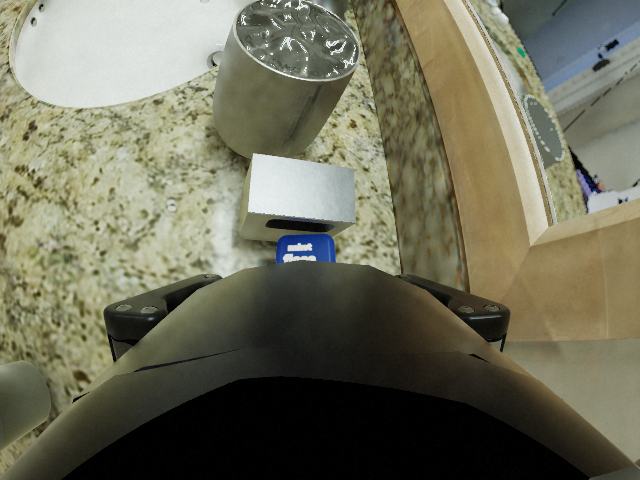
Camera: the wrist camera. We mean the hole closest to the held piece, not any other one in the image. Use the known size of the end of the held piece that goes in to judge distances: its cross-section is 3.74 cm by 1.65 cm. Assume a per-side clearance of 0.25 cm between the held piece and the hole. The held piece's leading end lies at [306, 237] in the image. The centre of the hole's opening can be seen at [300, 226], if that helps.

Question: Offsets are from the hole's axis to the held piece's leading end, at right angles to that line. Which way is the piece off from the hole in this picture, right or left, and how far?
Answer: Right, 4.1 mm
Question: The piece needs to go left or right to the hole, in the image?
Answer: Left
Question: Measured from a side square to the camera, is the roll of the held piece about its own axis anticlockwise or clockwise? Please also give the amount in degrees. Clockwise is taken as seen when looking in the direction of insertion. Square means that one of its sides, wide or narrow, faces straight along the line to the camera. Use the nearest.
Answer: Anticlockwise, 6 deg
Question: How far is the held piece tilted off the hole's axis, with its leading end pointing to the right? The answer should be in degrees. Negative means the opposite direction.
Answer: 0
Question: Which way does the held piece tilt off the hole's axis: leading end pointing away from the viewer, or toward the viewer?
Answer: Away
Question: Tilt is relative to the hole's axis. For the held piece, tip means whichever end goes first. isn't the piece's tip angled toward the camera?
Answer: no
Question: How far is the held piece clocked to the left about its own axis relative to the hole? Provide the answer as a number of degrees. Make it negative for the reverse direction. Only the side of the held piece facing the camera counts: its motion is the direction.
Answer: 23
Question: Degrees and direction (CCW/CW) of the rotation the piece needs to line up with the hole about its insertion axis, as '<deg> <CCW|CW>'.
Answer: 23 CW
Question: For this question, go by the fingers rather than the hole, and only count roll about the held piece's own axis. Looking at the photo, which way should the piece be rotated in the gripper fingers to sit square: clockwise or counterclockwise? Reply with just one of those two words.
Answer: clockwise
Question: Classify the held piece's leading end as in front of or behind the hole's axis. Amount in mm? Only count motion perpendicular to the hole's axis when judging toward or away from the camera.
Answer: Hard to tell from this view: probably between 1.0 mm in front and 9.0 mm behind. A closer look or another angle would help.
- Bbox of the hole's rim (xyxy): [265, 219, 334, 232]
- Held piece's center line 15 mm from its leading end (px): [305, 259]
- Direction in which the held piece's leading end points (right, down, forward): [0.00, -0.89, 0.45]
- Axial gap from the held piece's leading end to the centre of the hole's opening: 5.7 mm
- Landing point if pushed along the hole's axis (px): [306, 229]
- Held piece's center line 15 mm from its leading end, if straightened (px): [305, 260]
